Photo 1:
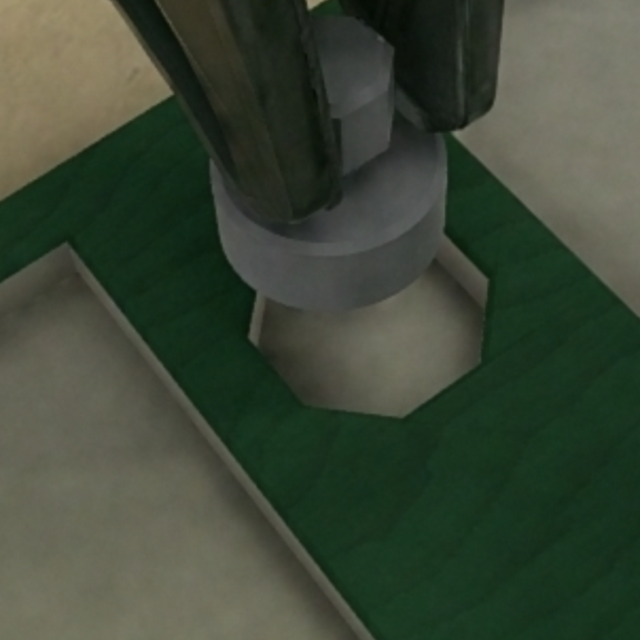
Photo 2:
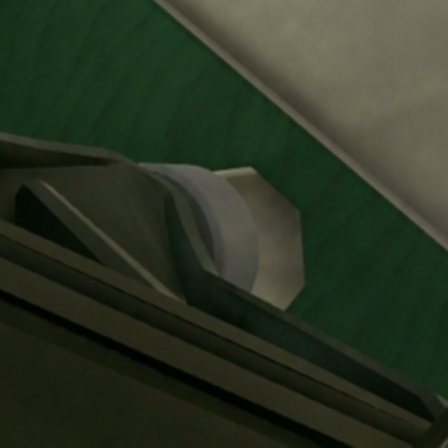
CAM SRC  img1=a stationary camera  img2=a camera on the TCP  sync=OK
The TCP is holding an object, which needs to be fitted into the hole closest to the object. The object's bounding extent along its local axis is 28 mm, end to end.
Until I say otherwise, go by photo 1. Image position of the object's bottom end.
(331, 223)
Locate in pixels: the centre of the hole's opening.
(368, 304)
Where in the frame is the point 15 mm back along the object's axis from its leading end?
(326, 140)
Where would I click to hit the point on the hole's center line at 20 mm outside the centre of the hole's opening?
(365, 221)
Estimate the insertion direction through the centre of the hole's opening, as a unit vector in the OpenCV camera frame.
[0.12, 0.51, 0.85]
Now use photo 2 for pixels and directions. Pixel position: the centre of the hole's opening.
(221, 254)
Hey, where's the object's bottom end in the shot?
(185, 249)
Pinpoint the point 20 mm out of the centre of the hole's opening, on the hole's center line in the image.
(157, 249)
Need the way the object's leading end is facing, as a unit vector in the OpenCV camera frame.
[0.55, 0.04, 0.83]
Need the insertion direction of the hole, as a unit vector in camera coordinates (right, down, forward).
[0.57, 0.12, 0.81]
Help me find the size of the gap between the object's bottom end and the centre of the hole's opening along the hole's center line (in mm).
18
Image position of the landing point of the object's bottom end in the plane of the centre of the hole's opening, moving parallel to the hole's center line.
(243, 253)
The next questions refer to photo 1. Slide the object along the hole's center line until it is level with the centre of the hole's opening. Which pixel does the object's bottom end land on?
(336, 300)
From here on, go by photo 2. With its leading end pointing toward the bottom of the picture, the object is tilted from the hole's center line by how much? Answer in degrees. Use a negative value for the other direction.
-5
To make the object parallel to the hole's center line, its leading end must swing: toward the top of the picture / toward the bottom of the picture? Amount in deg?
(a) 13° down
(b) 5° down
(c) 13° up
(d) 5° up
b
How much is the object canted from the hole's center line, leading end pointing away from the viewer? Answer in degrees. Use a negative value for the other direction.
1
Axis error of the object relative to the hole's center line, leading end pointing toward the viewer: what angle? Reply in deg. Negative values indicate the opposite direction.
-1
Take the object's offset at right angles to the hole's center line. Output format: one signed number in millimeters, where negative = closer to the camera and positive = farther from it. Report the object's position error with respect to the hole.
-4
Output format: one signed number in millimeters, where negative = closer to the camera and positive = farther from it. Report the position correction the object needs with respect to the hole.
4
